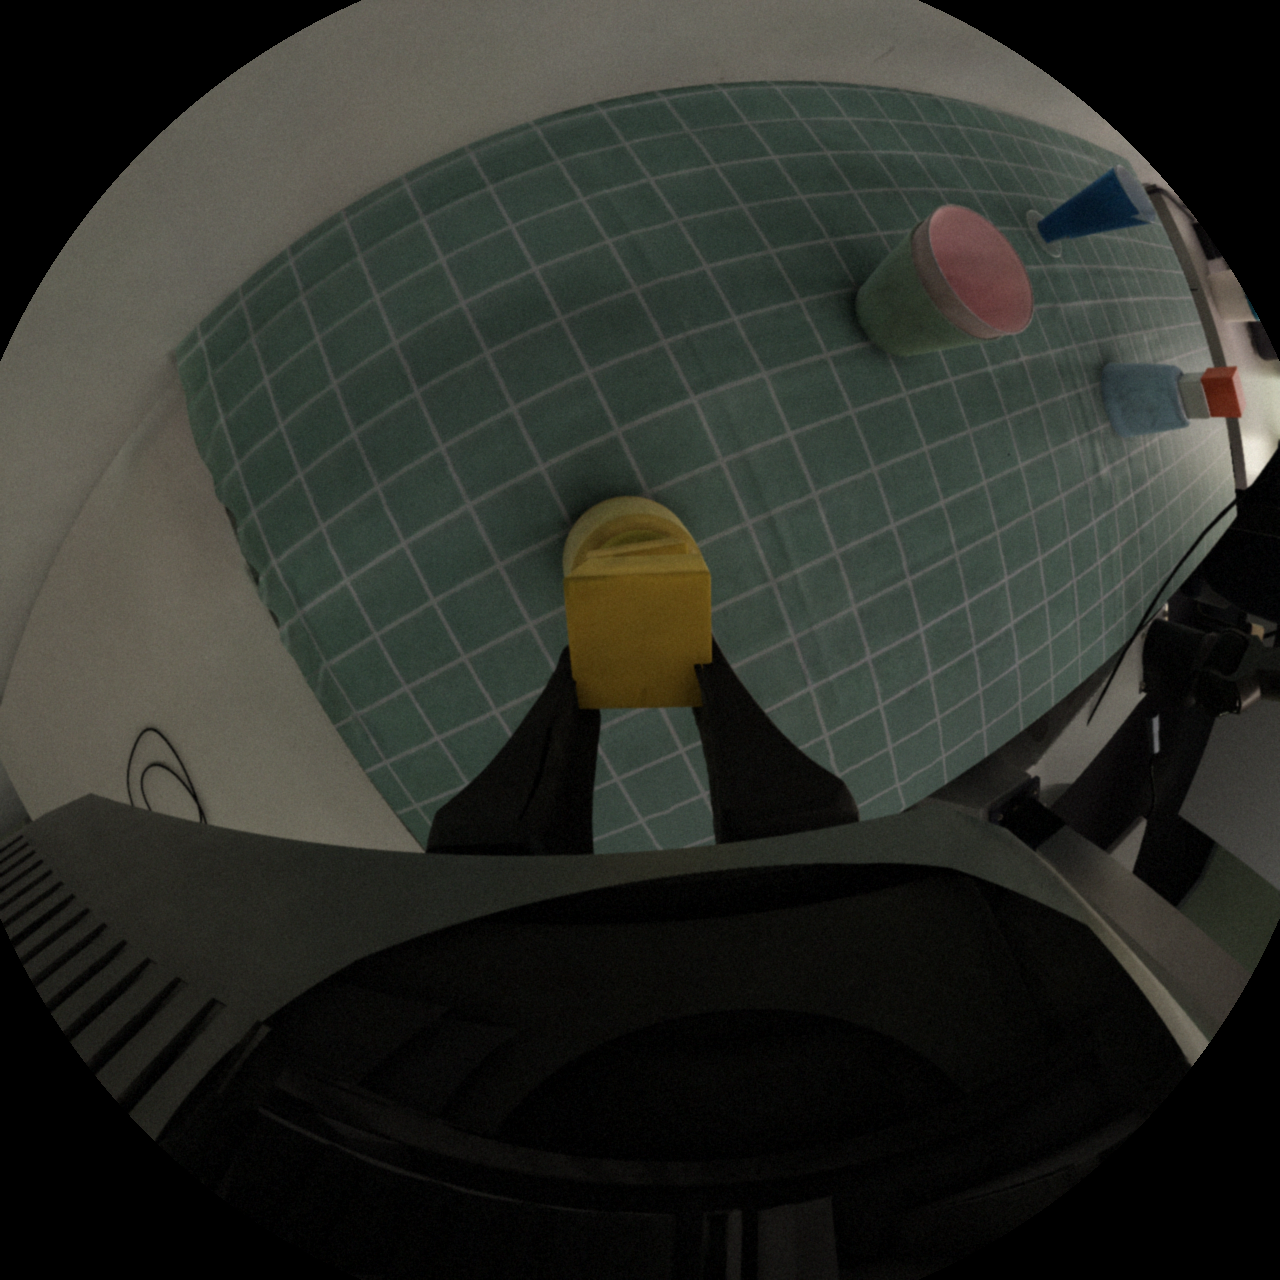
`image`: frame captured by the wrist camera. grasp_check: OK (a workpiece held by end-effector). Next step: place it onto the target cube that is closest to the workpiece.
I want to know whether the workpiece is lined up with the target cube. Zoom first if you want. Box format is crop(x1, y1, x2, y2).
crop(580, 530, 790, 740)
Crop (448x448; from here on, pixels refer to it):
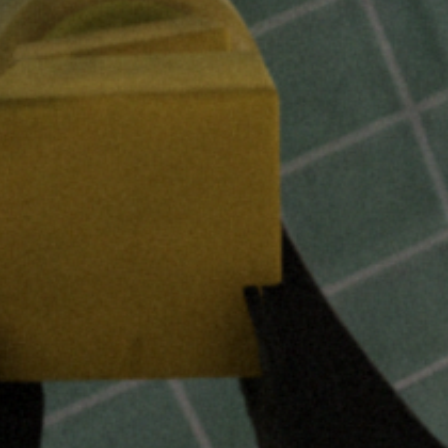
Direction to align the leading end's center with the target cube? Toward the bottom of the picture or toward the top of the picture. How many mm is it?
up, 0.5 mm
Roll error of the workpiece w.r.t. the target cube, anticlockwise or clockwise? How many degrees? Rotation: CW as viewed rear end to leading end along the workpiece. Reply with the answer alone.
clockwise, 6°
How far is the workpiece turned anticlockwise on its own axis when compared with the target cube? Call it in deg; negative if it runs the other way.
-6
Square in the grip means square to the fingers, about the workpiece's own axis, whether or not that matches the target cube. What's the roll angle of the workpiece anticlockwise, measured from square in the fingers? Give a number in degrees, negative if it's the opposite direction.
-5
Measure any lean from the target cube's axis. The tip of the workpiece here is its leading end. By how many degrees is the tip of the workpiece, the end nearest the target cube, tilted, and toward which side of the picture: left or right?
8° to the right
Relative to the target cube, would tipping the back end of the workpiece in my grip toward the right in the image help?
Yes
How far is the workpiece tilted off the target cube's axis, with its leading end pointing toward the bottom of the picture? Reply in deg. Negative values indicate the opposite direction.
-2
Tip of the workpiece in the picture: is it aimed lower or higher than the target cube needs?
higher
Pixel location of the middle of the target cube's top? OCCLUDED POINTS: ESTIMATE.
(136, 150)
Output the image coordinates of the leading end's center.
(142, 171)
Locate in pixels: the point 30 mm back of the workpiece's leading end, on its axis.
(129, 232)
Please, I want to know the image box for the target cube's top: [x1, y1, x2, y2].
[6, 25, 258, 273]
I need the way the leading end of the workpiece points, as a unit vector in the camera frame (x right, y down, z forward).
[0.07, -0.30, 0.95]
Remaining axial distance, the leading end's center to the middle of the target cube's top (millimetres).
Unclear from nearly end-on: roughly 5 to 22 mm. A look from the side would help.
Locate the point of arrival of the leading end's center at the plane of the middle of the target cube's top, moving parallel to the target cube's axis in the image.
(135, 154)
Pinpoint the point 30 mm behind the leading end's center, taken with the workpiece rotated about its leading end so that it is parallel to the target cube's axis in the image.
(165, 223)
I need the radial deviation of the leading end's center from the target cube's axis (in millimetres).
0.6 mm
